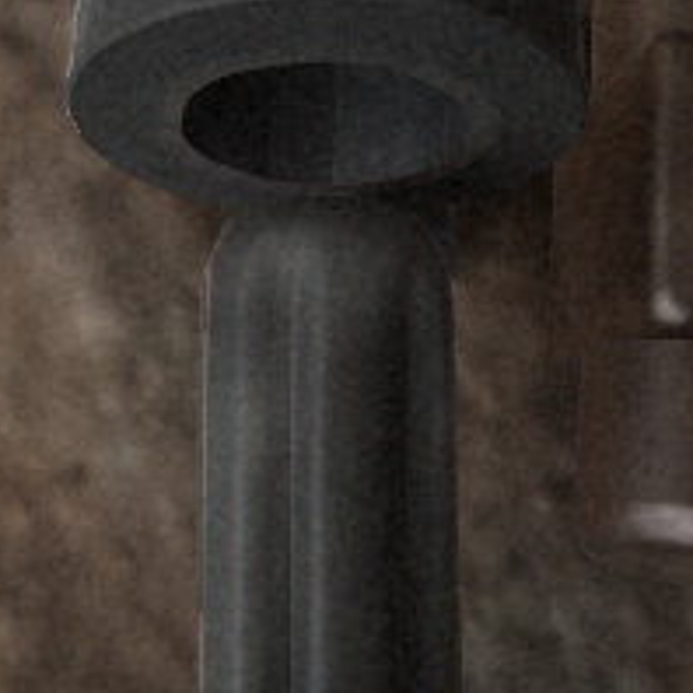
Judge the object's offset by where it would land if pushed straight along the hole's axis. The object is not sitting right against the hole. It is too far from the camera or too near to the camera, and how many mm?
Too far from the camera, by 3 mm.
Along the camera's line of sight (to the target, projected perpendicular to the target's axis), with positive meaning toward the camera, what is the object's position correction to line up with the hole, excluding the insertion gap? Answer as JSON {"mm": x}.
{"mm": 3}
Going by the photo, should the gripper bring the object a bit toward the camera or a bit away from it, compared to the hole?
A bit toward the camera, 3 mm.
